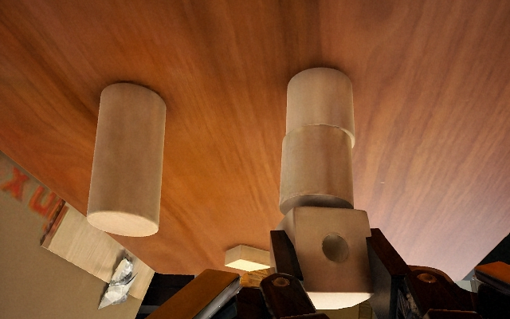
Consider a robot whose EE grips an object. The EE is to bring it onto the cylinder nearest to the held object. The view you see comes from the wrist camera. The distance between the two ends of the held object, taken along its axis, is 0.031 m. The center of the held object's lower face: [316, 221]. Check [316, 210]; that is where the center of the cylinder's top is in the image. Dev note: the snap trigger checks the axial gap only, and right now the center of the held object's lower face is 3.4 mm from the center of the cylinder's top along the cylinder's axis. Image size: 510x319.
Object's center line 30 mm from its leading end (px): [324, 301]

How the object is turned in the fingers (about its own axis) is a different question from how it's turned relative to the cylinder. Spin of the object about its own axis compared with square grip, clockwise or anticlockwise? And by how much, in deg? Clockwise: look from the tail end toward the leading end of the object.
Clockwise, 12°
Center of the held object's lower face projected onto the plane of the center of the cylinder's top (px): [316, 213]
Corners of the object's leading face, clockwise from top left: [292, 204], [367, 209], [337, 235], [271, 231]
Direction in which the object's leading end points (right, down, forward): [-0.03, -0.88, 0.48]

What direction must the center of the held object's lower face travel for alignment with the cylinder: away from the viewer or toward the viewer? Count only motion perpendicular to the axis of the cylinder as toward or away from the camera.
Toward

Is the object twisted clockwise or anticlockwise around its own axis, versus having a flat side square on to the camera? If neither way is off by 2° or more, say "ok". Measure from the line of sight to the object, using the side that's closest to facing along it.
Clockwise

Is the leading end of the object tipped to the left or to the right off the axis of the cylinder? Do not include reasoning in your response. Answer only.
Left

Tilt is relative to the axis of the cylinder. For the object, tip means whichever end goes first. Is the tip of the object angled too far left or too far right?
Too far left
